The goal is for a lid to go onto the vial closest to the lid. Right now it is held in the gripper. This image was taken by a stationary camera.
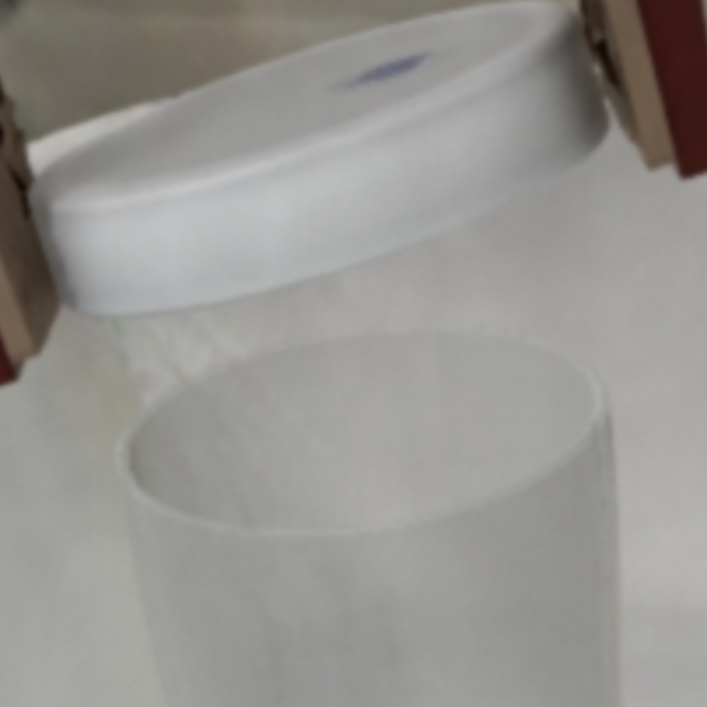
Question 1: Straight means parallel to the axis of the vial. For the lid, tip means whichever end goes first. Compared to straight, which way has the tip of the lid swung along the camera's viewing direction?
Toward the camera

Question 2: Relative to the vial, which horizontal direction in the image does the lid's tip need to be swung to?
Left
